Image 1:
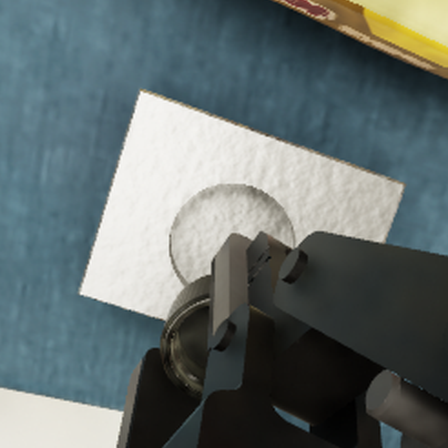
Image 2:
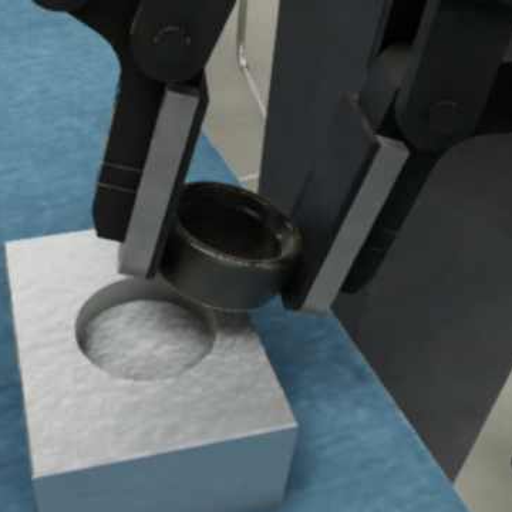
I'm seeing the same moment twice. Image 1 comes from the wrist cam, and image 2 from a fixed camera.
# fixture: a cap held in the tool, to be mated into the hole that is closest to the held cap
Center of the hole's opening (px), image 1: [232, 246]
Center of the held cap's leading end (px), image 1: [230, 324]
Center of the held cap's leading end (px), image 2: [215, 269]
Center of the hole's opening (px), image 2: [146, 325]
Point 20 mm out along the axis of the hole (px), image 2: [144, 249]
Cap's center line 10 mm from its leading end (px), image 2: [230, 228]
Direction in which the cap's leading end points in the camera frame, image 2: [-0.25, 0.76, 0.60]
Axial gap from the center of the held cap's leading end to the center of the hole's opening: 8.3 mm
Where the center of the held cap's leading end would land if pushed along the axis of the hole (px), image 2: [213, 298]
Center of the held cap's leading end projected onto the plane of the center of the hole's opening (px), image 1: [229, 314]
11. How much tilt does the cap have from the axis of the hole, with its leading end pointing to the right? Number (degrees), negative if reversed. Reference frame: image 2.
-14
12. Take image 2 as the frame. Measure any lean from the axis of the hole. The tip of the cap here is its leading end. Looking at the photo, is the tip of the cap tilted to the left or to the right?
To the left.
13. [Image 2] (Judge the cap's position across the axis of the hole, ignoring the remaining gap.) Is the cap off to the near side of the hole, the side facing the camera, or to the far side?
far
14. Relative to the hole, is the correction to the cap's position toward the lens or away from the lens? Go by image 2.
Toward the lens
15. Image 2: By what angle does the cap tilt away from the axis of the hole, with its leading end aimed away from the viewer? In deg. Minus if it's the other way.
-6
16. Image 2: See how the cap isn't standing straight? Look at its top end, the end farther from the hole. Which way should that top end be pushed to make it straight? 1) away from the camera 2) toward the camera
2
